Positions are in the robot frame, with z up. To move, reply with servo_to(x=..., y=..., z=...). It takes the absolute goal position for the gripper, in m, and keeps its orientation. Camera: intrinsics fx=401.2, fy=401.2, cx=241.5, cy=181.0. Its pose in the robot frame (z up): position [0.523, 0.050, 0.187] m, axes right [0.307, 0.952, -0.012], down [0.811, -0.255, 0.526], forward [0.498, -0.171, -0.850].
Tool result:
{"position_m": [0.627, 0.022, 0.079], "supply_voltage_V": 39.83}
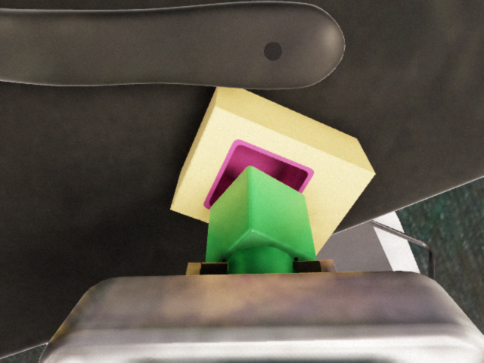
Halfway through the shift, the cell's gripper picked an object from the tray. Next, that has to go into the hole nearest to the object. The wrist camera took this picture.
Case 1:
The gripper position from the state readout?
[0.627, 0.022, 0.079]

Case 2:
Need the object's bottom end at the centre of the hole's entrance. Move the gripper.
servo_to(x=0.624, y=0.023, z=0.073)
